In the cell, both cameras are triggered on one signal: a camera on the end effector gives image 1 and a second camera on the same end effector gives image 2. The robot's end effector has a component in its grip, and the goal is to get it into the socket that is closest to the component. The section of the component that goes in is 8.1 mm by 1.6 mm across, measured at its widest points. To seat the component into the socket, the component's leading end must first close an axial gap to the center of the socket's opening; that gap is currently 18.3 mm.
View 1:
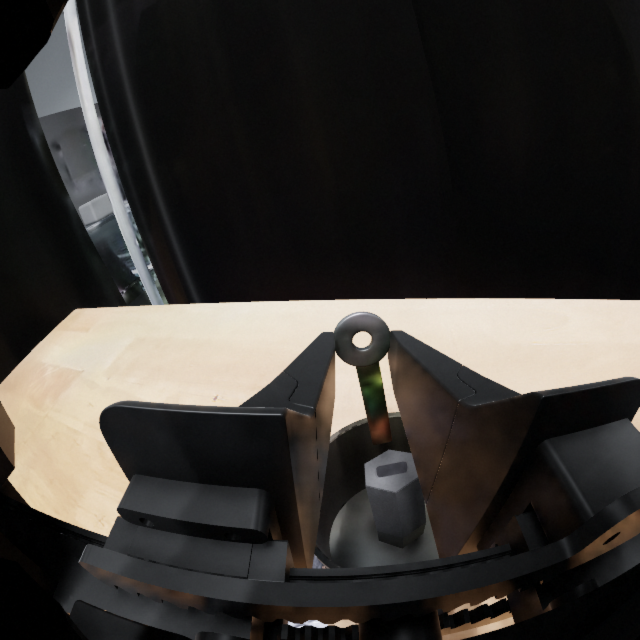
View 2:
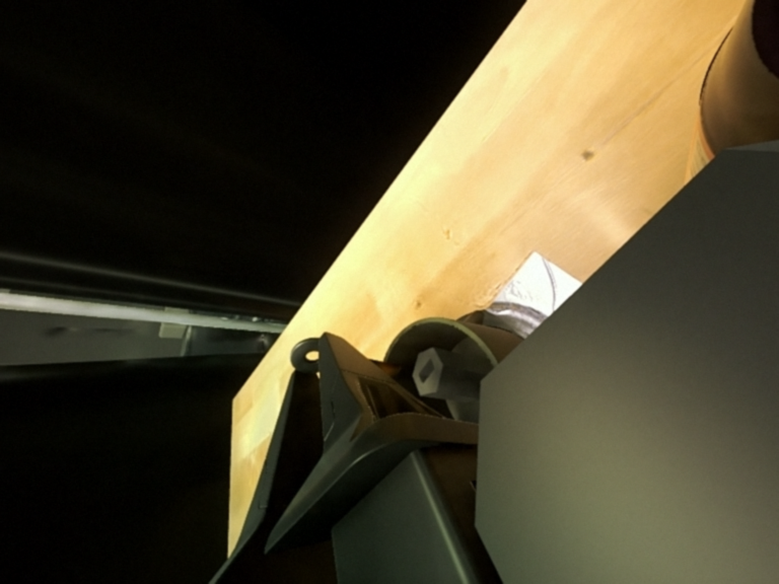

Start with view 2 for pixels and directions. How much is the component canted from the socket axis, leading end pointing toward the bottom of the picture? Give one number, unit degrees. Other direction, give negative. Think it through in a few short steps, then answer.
Leading end at [399, 371]
50 mm back along its center line: [304, 354]
If it were straight, that would be at [303, 354]
The difference has a component of 0.5 px toward the bottom of the picture
At about 2.38 px/mm, that's 0.5 / 2.38 = 0.2 mm
Its rear end leans asin(0.2 / 50) = 0° that way
So: 0
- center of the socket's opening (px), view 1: [391, 469]
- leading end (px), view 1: [382, 443]
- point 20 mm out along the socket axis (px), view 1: [385, 435]
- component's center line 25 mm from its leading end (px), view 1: [372, 392]
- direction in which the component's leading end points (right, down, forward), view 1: [0.24, 0.92, 0.30]
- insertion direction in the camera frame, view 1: [0.25, 0.93, 0.29]
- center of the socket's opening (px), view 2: [426, 371]
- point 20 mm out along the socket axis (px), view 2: [396, 365]
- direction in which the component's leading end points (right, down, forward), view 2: [0.85, 0.29, 0.43]
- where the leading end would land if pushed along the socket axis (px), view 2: [426, 376]
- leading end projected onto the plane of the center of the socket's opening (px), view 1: [388, 474]
